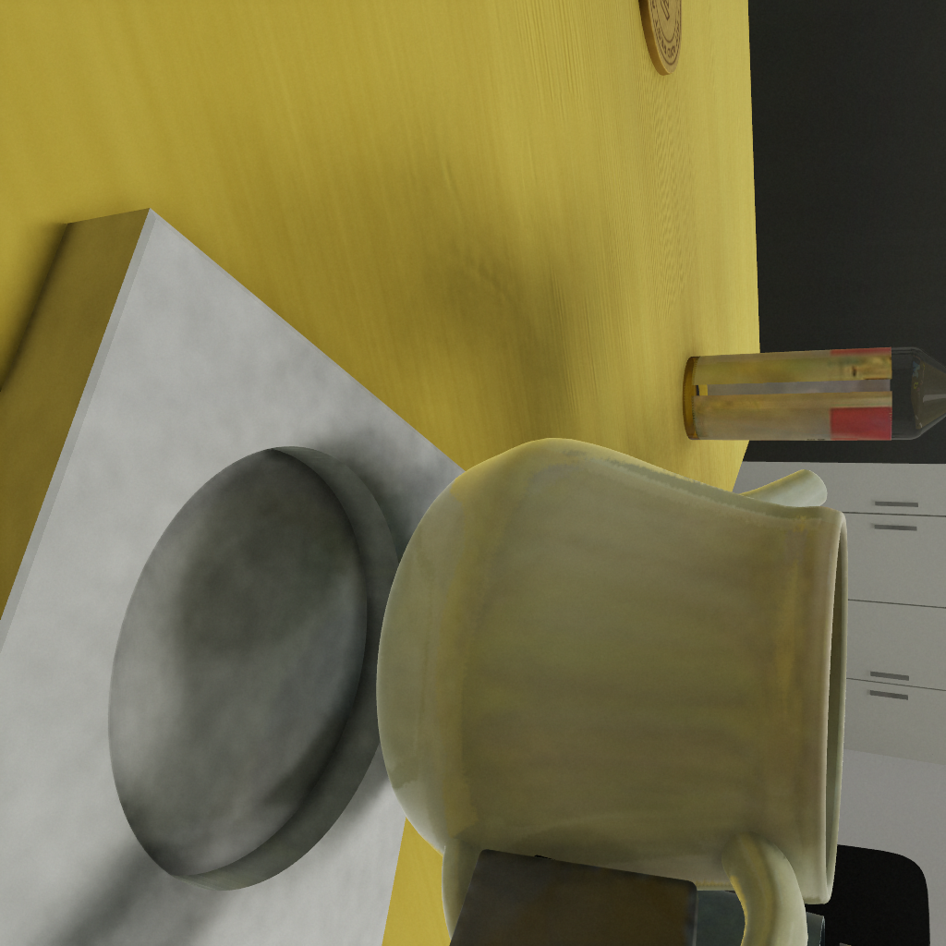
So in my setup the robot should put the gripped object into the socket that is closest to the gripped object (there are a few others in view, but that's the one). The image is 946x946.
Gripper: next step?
Shift the gripped object 7.6 mm down in the image and 21.6 mm closer to the camera. Then push it straight in.
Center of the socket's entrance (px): [291, 657]
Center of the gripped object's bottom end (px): [462, 643]
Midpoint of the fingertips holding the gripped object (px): [596, 916]
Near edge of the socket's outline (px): [118, 638]
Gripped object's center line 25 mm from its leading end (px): [575, 660]
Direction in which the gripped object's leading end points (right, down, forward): [-0.88, -0.02, 0.47]
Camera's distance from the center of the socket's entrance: 16.2 cm
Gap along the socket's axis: 26.1 mm
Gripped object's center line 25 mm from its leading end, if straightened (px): [576, 659]
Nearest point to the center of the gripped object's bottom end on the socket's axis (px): [404, 675]
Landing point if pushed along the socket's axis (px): [358, 629]
